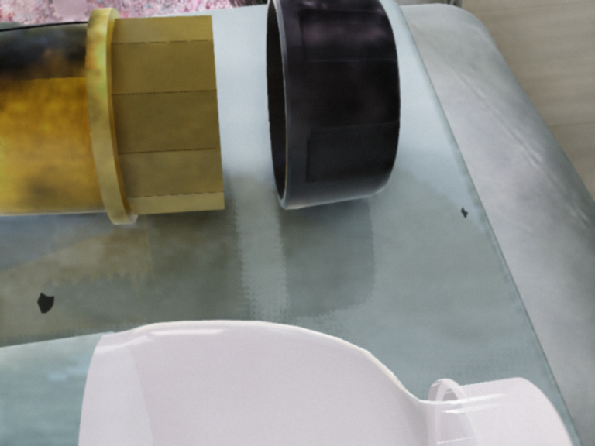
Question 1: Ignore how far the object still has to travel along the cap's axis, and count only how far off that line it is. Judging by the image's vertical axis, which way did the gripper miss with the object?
Down
